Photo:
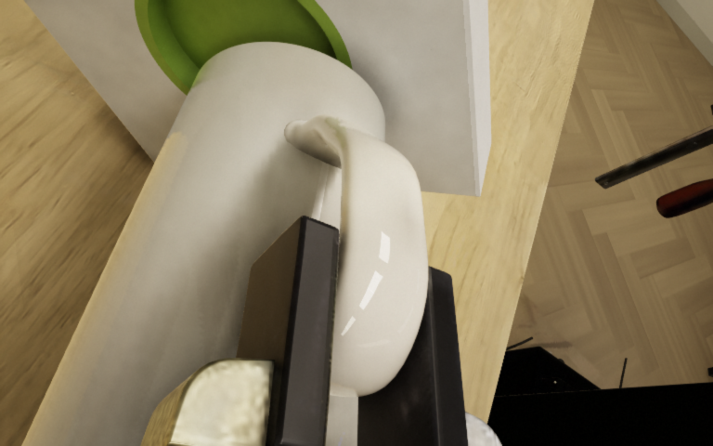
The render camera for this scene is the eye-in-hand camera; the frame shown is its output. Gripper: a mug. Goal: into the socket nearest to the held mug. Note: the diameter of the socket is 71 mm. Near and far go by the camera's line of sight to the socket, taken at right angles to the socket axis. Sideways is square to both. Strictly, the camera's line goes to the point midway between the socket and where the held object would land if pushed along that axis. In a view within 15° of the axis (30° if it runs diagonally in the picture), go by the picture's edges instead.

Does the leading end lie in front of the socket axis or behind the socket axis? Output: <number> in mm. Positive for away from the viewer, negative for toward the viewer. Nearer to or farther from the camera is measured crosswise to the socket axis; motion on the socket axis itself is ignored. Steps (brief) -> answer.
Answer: Leading end at (291,113), socket at (244,58)
Gap along the axis ≈ 8.4 mm
Pushed straight in, it lands at (299,97)
Its miss has a component of 5.1 px away from the viewer
Scale that way ≈ 1.84 px/mm
Offset = 5.1 / 1.84 = 2.8 mm
So: 2.8
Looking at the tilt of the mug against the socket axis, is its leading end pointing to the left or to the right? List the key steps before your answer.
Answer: Leading end at (291,113)
50 mm back along its center line: (262,235)
If it were straight, that would be at (235,227)
The difference has a component of 27.4 px to the right
At about 3.23 px/mm, that's 27.4 / 3.23 = 8.5 mm
Its back end leans asin(8.5 / 50) = 10° that way, so its leading end points to the left
So: Left
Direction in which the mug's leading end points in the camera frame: [0.12, -0.87, 0.48]
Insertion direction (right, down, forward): [0.28, -0.81, 0.51]
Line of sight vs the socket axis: 49 degrees
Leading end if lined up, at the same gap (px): (234,74)
